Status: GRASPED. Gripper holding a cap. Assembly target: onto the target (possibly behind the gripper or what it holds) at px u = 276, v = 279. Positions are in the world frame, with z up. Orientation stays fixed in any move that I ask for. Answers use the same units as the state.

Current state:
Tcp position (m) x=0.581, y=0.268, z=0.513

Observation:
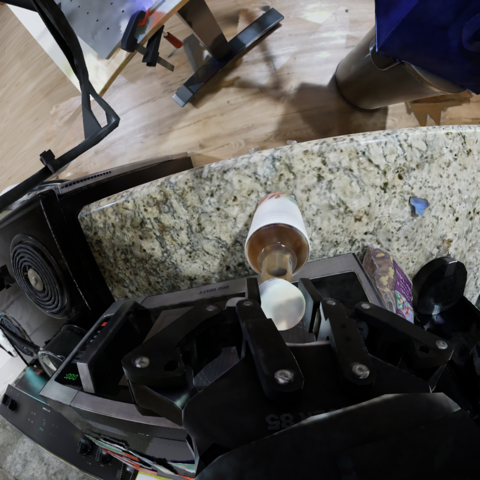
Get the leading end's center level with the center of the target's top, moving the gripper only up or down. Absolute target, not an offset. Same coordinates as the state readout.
x=0.581, y=0.268, z=0.485
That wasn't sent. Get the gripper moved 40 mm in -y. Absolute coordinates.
x=0.581, y=0.228, z=0.513
